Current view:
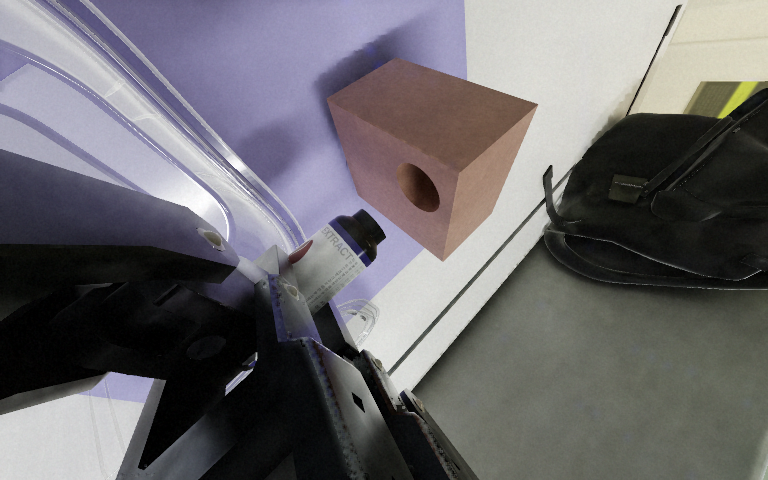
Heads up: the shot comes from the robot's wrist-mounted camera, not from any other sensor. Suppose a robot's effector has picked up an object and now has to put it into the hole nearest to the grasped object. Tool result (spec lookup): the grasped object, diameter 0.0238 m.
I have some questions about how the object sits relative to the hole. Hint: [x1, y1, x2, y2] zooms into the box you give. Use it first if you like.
[250, 50, 510, 310]
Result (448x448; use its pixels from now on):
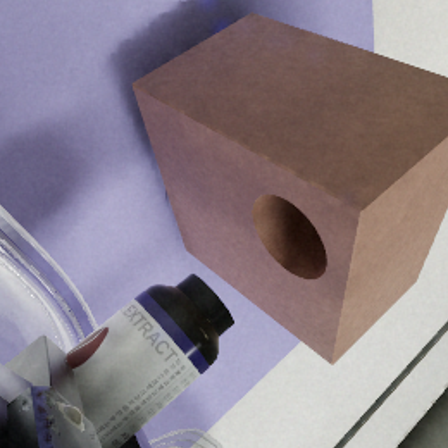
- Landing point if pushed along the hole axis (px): [294, 231]
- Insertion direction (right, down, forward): [0.72, -0.63, 0.28]
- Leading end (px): [212, 299]
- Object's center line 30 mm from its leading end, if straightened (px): [112, 382]
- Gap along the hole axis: 29 mm
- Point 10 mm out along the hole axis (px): [261, 260]
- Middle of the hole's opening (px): [287, 239]
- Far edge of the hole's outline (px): [270, 253]
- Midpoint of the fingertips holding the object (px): [62, 412]
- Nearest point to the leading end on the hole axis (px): [209, 304]
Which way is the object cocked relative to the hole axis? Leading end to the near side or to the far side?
Near side
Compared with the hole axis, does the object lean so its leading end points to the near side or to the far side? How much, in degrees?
Near side, 6 degrees
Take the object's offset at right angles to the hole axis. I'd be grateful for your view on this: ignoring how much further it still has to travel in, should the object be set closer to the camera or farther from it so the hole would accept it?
farther
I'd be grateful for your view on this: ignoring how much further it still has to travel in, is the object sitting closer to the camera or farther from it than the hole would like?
closer
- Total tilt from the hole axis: 6 degrees
